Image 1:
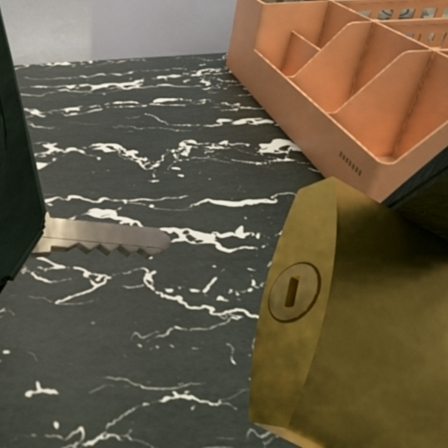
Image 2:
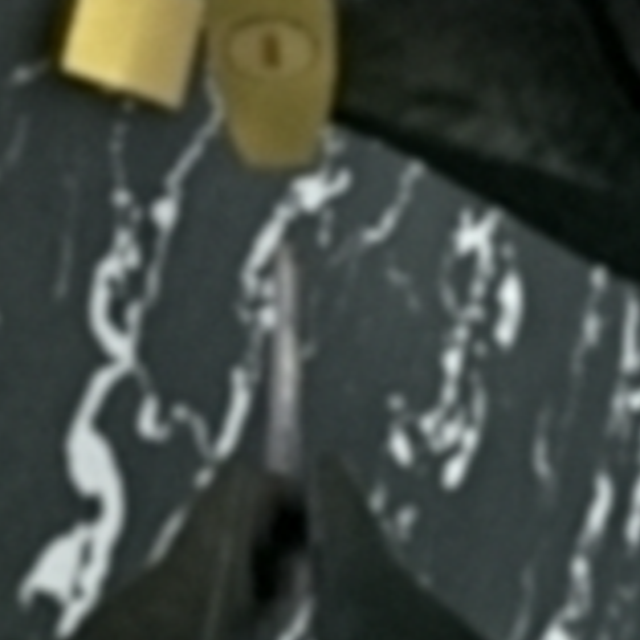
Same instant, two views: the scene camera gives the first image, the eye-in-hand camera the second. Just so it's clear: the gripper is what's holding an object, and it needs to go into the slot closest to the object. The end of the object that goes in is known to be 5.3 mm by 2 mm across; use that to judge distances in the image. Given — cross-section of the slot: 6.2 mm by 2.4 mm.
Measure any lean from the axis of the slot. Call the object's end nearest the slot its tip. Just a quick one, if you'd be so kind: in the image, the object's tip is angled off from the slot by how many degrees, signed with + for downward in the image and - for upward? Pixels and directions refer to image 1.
-20°
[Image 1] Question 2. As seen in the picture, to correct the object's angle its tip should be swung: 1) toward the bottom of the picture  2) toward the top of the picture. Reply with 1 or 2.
1
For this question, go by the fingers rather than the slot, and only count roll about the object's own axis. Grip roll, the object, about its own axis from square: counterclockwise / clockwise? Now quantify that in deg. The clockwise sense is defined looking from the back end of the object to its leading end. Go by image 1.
15° counterclockwise
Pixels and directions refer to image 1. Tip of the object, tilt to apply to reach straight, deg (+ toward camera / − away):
9°
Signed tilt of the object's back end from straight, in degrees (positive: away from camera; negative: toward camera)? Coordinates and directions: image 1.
-9°
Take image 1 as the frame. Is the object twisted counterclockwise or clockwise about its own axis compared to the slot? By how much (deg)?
12° counterclockwise
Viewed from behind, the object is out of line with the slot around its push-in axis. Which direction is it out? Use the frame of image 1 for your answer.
Counterclockwise
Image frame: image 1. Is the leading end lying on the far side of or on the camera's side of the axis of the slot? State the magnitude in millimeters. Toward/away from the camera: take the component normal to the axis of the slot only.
3.8 mm to the camera's side
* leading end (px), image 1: [168, 241]
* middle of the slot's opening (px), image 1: [292, 291]
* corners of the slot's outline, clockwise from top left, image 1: [290, 276], [300, 274], [294, 307], [284, 308]
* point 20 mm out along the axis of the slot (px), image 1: [197, 242]
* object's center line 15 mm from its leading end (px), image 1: [83, 234]
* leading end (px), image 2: [286, 244]
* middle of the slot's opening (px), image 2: [270, 51]
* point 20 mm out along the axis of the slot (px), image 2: [265, 180]
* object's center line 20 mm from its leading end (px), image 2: [283, 423]
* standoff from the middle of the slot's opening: 26.4 mm
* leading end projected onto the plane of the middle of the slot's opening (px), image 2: [291, 70]
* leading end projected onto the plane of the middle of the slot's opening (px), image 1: [299, 309]
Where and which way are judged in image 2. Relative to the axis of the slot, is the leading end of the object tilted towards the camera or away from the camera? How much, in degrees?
22° towards
